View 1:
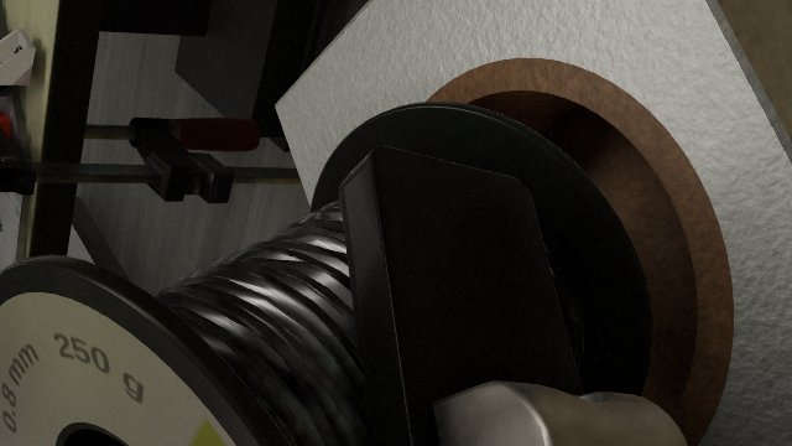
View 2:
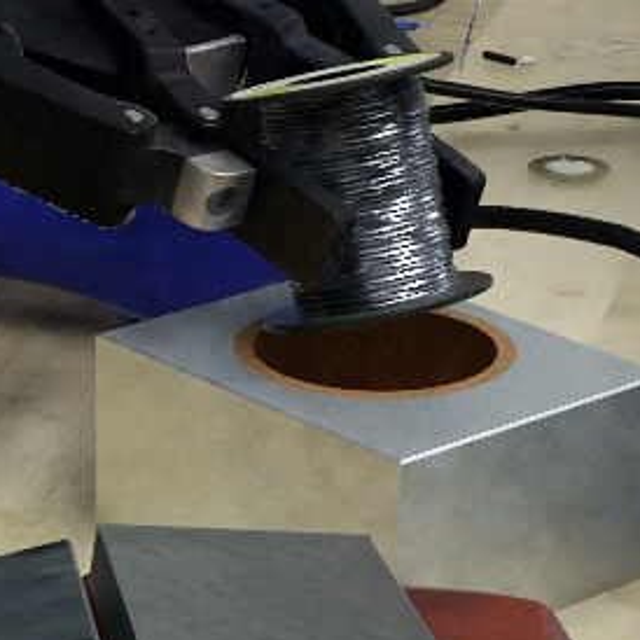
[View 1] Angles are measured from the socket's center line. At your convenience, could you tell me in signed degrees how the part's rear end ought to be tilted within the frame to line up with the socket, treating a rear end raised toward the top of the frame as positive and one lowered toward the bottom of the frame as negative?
+16°
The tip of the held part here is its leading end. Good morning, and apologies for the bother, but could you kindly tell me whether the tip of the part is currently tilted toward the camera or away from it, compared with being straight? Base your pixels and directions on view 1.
Away
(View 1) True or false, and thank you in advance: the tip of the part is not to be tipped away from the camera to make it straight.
True
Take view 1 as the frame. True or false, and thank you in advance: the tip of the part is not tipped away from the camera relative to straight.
False
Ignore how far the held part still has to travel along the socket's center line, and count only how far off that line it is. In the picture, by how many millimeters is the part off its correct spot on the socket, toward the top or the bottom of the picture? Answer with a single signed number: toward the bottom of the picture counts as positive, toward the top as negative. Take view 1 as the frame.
-0.8 mm
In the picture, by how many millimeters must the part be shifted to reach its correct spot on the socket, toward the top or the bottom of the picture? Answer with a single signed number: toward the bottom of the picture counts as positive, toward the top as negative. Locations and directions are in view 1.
+0.8 mm
